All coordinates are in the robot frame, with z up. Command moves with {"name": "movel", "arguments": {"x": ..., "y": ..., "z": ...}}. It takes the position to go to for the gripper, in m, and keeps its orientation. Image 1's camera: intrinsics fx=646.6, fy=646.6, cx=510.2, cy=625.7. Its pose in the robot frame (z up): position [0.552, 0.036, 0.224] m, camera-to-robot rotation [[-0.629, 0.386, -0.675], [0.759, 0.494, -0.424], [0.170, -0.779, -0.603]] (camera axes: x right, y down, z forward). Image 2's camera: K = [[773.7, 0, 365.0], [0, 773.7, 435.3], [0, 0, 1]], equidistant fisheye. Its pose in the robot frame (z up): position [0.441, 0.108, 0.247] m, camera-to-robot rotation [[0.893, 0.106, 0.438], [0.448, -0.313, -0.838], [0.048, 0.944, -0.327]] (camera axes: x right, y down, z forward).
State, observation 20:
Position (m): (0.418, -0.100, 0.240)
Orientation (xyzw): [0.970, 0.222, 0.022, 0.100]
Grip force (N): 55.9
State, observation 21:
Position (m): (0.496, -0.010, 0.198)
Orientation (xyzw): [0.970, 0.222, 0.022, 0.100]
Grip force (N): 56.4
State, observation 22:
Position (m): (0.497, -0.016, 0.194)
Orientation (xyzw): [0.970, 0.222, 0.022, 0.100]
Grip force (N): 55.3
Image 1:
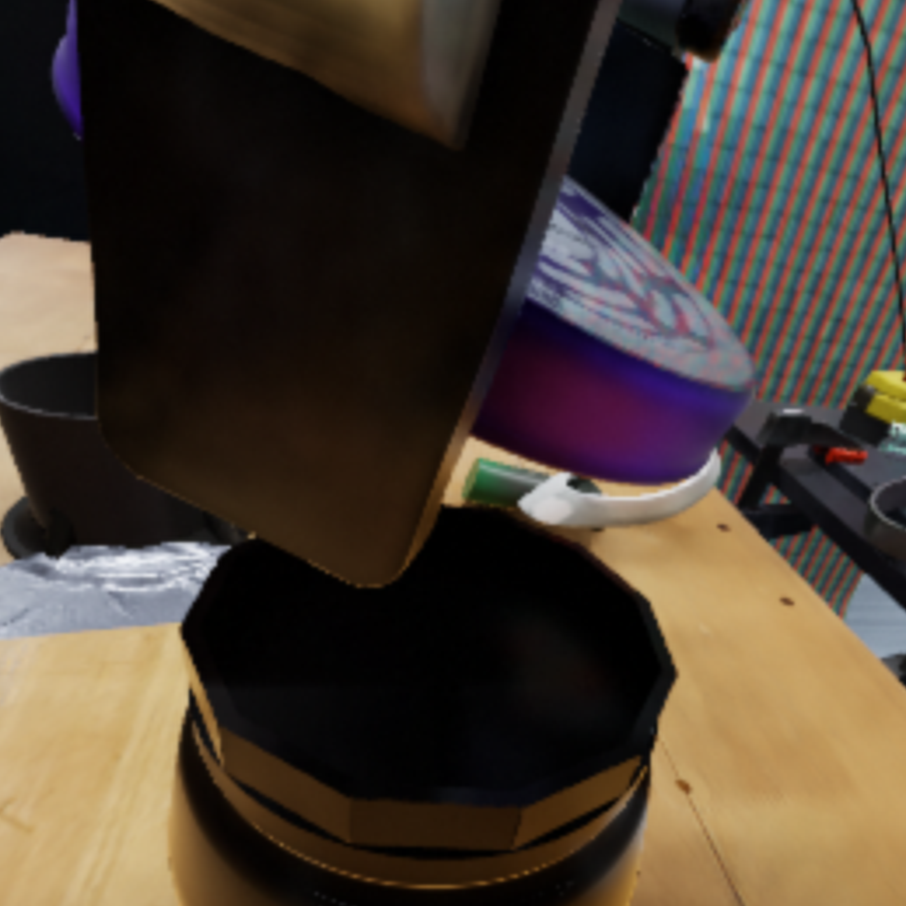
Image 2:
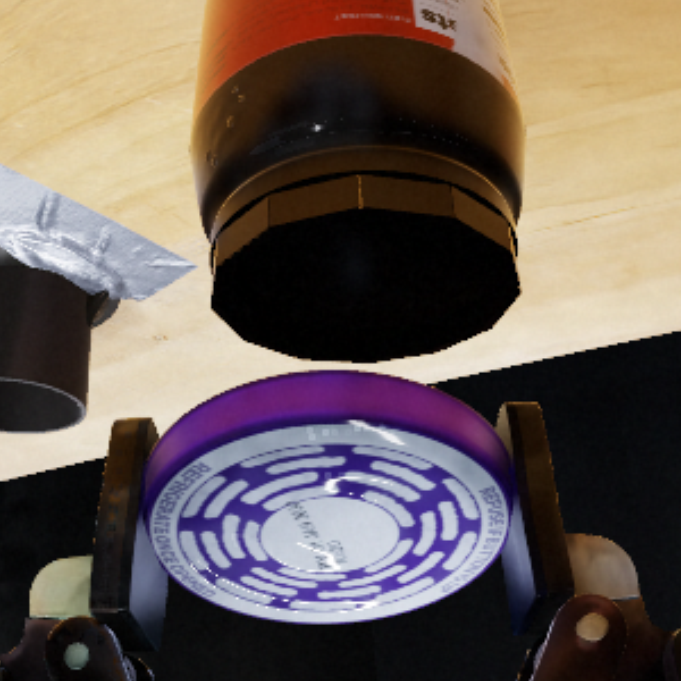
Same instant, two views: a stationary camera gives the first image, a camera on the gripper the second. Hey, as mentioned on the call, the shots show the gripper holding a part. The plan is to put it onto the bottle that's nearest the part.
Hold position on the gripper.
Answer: {"name": "movel", "arguments": {"x": 0.497, "y": -0.016, "z": 0.194}}

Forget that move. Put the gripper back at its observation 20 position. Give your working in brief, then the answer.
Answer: Now at (0.497, -0.016, 0.194)
Move by (-0.079, -0.084, 0.046)
x: 0.497 - 0.079 = 0.418
y: -0.016 - 0.084 = -0.100
z: 0.194 + 0.046 = 0.240
Answer: {"name": "movel", "arguments": {"x": 0.418, "y": -0.100, "z": 0.240}}
